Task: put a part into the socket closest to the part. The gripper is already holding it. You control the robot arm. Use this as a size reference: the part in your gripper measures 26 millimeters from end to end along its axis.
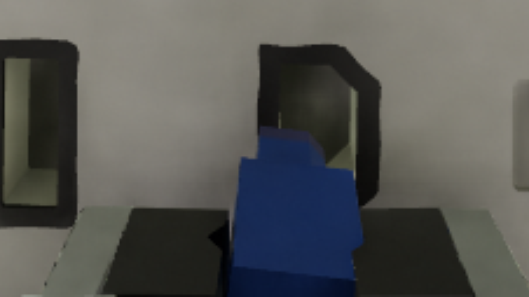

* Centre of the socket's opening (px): (318, 136)
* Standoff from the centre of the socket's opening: 6.9 mm
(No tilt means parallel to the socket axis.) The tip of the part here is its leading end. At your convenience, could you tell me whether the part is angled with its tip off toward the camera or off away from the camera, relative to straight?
Toward
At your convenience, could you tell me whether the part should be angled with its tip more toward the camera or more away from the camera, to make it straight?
Away
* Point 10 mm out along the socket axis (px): (321, 173)
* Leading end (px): (284, 194)
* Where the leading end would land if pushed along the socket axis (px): (284, 167)
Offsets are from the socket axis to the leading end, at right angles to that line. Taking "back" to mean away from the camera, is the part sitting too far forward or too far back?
too far back
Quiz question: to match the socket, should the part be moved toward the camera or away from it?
Toward it
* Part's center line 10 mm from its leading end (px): (284, 253)
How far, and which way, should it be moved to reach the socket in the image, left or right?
4.4 mm right
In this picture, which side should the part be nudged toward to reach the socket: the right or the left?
It should be nudged toward the right.
